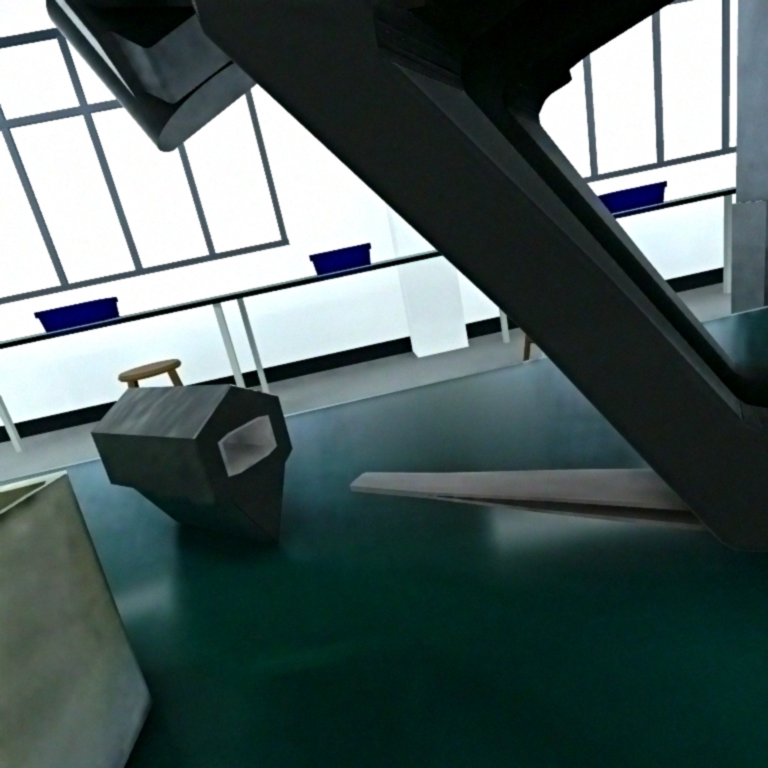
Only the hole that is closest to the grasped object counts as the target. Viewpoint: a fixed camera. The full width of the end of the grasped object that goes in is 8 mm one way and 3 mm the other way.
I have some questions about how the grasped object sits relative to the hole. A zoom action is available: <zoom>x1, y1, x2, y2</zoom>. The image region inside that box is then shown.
<zoom>150, 270, 540, 660</zoom>
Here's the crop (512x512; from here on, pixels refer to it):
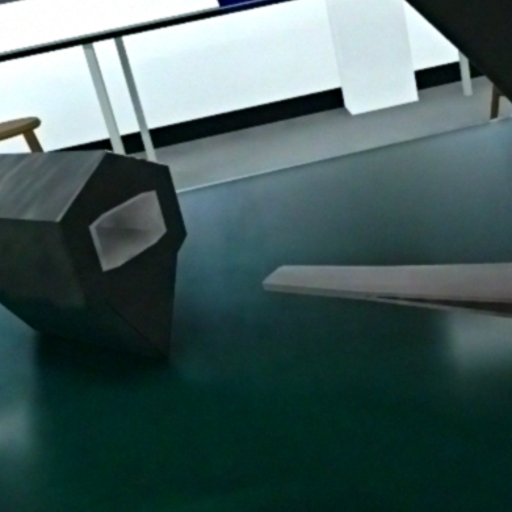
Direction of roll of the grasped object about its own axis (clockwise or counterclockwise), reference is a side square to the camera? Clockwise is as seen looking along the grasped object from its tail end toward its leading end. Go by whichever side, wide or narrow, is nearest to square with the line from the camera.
Counterclockwise
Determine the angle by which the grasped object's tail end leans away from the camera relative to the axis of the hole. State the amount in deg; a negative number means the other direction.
-5
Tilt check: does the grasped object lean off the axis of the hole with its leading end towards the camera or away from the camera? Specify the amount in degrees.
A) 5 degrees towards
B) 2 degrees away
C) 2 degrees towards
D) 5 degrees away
D
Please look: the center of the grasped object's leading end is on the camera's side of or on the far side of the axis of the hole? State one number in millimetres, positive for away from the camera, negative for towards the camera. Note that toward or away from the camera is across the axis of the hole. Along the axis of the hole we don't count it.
-1
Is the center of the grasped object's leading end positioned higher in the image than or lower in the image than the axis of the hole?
Lower
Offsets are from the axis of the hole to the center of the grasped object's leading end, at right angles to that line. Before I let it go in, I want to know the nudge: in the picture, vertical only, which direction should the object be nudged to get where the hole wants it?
Up
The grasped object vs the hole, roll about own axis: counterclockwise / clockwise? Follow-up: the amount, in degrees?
0 degrees
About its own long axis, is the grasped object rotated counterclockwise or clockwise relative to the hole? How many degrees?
0 degrees
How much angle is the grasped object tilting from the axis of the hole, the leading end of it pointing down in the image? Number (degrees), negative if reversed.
3
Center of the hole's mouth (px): [130, 229]
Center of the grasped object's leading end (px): [274, 277]
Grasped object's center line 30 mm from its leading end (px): [473, 287]
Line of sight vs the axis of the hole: 42 degrees
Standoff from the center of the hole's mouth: 32 mm
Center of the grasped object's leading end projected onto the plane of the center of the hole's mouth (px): [122, 261]
